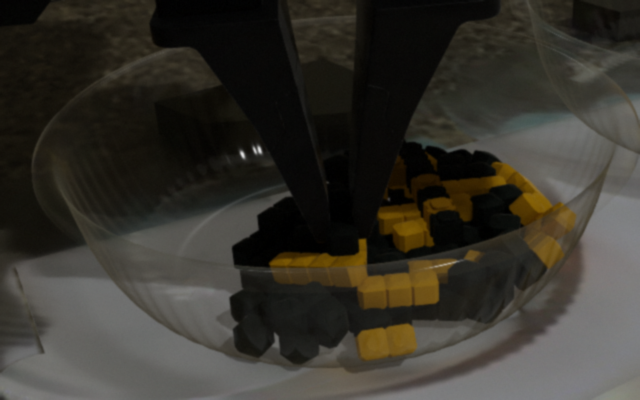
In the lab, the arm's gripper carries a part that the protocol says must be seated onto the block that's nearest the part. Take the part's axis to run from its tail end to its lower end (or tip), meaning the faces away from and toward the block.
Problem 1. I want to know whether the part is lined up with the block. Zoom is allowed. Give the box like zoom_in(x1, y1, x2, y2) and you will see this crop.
zoom_in(290, 190, 410, 310)
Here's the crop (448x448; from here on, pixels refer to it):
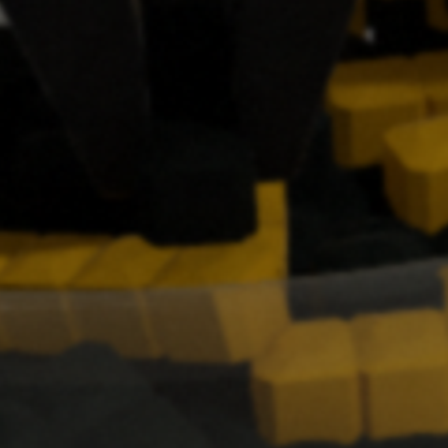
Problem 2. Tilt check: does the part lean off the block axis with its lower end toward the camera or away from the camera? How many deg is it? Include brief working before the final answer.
If it were straight, the part would be seen about 59° from end-on
It's seen about 55° from end-on
Its tail end leans 59 - 55 = 4° toward the camera, so its lower end points away from the camera
So: 4 degrees away
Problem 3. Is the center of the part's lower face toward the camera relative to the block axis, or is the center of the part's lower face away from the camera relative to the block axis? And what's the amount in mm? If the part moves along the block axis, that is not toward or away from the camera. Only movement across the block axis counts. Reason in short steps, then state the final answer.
Lower end at (196, 153), block at (232, 212)
Gap along the axis ≈ 7.0 mm
Pushed straight on, it lands at (201, 234)
Its miss has a component of 19.8 px toward the camera
Scale that way ≈ 7.1 px/mm
Offset = 19.8 / 7.1 = 2.8 mm
So: 2.8 mm toward
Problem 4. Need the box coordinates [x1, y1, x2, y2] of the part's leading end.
[137, 63, 259, 250]
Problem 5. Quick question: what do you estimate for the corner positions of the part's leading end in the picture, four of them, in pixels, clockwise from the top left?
(137, 70), (248, 63), (259, 242), (140, 250)
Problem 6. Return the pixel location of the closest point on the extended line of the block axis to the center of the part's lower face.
(227, 132)
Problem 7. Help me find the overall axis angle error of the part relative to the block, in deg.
4
